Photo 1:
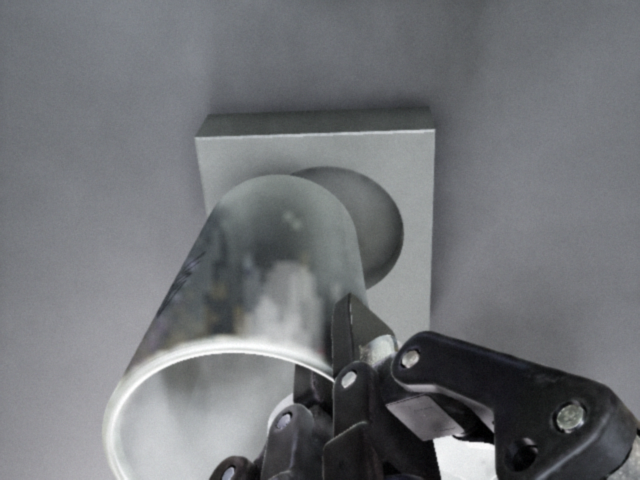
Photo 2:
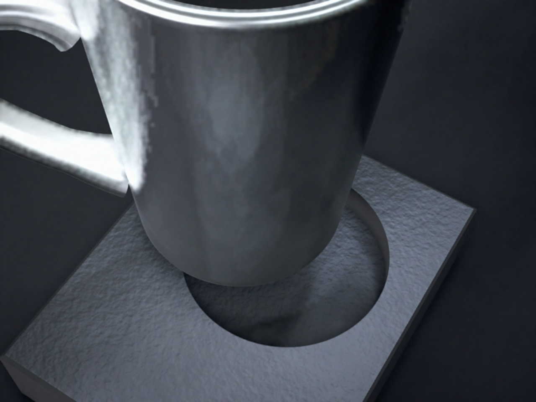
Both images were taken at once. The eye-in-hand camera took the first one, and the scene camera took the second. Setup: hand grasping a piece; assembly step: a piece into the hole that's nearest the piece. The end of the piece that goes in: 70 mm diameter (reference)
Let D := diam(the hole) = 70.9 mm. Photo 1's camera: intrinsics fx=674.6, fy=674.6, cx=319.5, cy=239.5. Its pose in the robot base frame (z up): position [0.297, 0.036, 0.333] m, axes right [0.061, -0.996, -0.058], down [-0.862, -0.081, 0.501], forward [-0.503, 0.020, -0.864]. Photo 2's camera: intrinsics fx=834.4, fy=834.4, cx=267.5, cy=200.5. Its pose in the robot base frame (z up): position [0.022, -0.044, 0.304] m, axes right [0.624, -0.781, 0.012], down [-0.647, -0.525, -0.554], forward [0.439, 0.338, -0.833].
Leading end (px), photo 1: (281, 241)
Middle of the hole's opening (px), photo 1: (327, 235)
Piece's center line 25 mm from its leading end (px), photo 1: (276, 271)
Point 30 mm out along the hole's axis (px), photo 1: (324, 270)
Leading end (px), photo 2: (240, 198)
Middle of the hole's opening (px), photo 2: (285, 250)
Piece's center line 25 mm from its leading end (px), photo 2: (241, 155)
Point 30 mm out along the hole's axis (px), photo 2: (288, 201)
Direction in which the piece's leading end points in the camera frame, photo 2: [-0.03, 0.54, 0.84]
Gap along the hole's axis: 10.6 mm
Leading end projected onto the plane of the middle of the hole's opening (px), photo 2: (241, 215)
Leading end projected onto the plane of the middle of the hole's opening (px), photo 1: (284, 229)
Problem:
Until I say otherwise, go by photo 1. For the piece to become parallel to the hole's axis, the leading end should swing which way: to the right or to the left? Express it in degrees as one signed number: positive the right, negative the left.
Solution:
1
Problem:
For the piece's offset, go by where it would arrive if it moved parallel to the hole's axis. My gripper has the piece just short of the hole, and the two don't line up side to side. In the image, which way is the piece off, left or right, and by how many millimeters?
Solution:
Left, 20.6 mm
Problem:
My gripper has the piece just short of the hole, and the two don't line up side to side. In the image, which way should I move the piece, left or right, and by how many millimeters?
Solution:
Right, 20.6 mm
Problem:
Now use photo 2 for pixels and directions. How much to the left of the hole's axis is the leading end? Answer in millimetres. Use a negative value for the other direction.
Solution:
15.3
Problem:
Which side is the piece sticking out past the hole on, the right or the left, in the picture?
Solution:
left
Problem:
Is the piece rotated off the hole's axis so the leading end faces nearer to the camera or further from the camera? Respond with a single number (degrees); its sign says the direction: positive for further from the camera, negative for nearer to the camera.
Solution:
1
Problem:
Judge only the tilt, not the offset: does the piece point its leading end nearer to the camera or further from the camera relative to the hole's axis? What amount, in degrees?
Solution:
1 degree further
